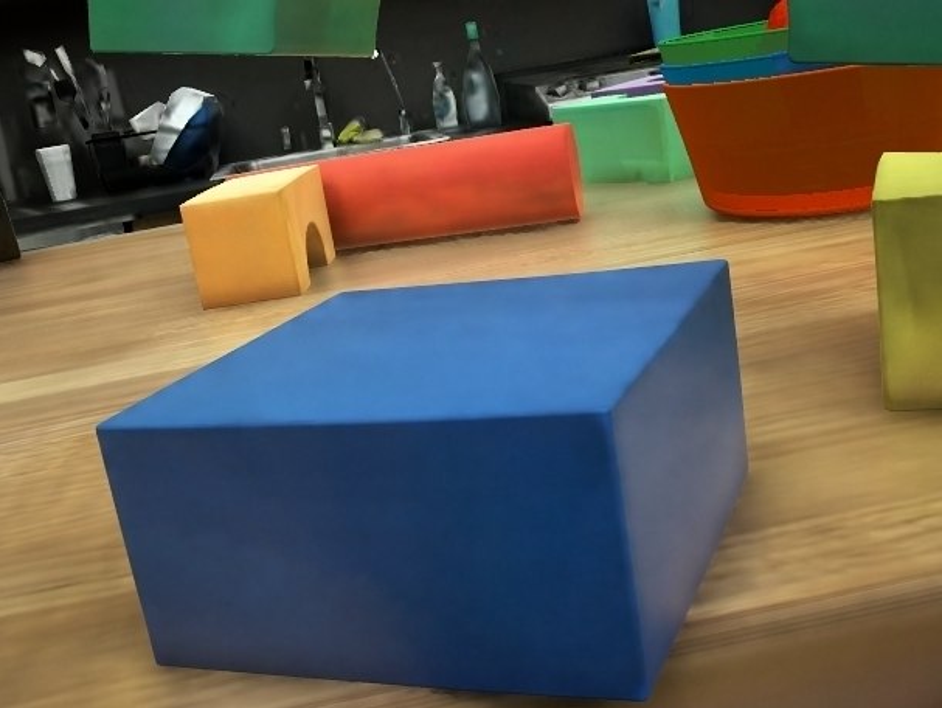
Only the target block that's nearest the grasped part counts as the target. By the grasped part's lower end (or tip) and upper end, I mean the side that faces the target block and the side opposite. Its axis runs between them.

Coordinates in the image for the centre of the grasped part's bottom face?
[544, 59]
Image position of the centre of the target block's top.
[439, 334]
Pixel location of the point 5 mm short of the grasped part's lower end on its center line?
[545, 27]
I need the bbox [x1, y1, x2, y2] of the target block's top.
[84, 257, 734, 427]
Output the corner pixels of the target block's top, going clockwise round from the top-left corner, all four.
[84, 427], [339, 289], [734, 257], [613, 413]
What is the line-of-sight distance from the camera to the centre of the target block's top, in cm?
18.1 cm
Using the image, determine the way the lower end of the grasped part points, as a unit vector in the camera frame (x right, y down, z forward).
[-0.02, 0.97, 0.25]
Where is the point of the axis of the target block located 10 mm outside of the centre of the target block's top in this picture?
[428, 270]
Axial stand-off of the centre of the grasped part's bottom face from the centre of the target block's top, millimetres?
36.7 mm
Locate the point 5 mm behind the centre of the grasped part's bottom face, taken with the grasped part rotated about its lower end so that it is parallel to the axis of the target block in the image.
[540, 27]
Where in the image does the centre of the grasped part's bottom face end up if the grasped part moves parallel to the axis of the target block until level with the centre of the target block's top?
[575, 282]
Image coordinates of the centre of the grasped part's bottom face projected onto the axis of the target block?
[397, 90]
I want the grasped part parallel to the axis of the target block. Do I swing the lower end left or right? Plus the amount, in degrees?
right, 10°
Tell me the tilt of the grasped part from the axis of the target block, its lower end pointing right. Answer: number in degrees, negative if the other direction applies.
-10
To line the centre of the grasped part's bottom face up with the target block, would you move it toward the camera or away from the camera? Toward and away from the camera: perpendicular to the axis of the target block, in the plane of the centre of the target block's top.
toward
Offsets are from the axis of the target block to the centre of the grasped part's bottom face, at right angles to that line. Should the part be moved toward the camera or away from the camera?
toward the camera
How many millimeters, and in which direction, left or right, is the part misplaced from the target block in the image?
22.7 mm, right
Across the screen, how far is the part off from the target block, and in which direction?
22.7 mm to the right
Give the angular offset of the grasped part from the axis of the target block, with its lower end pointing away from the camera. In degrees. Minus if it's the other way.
-1
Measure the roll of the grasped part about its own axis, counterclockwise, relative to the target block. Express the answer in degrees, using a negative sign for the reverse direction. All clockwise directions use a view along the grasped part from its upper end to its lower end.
0
